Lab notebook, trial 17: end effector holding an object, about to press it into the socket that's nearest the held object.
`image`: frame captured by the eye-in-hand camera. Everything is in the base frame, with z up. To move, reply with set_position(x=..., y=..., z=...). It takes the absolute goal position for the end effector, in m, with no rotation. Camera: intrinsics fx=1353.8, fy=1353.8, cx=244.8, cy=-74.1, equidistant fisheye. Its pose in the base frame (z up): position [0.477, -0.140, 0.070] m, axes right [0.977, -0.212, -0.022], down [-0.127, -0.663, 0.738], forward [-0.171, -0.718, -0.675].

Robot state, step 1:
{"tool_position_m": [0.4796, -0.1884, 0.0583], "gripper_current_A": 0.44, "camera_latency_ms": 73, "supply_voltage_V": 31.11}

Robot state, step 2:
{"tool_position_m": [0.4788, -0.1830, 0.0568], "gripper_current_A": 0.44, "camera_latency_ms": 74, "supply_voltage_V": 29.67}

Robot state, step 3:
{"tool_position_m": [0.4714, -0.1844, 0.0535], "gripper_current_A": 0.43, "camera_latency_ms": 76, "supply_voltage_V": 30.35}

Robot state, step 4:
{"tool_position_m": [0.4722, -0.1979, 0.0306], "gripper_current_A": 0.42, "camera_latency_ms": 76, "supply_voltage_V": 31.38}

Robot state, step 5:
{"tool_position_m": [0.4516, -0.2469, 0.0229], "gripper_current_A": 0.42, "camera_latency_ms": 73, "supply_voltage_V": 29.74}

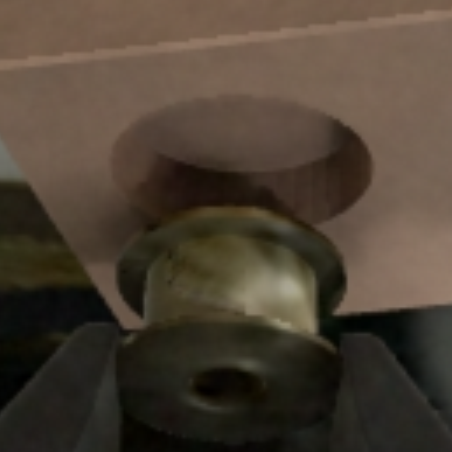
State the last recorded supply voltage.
29.74 V
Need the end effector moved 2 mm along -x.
set_position(x=0.4496, y=-0.2469, z=0.0229)
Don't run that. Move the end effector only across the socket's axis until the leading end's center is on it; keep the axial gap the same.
set_position(x=0.4542, y=-0.2381, z=0.0229)
